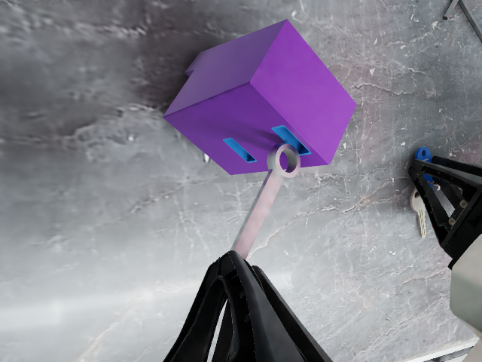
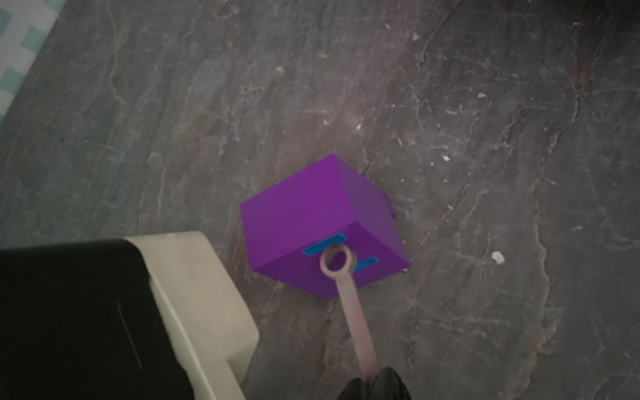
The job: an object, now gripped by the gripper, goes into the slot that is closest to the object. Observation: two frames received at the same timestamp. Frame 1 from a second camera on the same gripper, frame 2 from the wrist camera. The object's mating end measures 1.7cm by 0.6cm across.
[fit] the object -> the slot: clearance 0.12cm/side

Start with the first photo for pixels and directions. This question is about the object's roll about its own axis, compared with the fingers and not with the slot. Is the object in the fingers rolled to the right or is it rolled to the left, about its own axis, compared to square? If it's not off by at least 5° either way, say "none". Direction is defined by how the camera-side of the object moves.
none
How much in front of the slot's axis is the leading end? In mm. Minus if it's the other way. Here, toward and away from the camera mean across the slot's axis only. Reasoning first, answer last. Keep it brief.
The first photo: leading end at (290, 147), slot at (291, 141)
The second photo: leading end at (333, 245), slot at (324, 244)
Let g be the gap along the axis, d the offset away from the first photo's camera, and s the offset to the right in the first photo
s ≈ 1.0 mm
In the first photo it looks 2.7 mm out along the axis: 0.86 g + 0.5 d = 2.7
In the second photo it looks 4.0 mm across the axis (right is positive): 0.83 d + 0.56 s = 4.0
Solving: g = 0.7 mm, d = 4.1 mm
=> -4.1
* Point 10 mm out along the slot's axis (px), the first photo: (282, 157)
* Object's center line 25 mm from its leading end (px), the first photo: (270, 190)
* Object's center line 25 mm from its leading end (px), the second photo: (348, 294)
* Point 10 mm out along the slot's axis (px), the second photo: (329, 263)
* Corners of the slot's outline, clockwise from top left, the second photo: (302, 250), (338, 233), (346, 239), (311, 255)
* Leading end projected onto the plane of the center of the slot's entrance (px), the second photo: (333, 243)
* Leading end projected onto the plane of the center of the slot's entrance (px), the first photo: (291, 145)
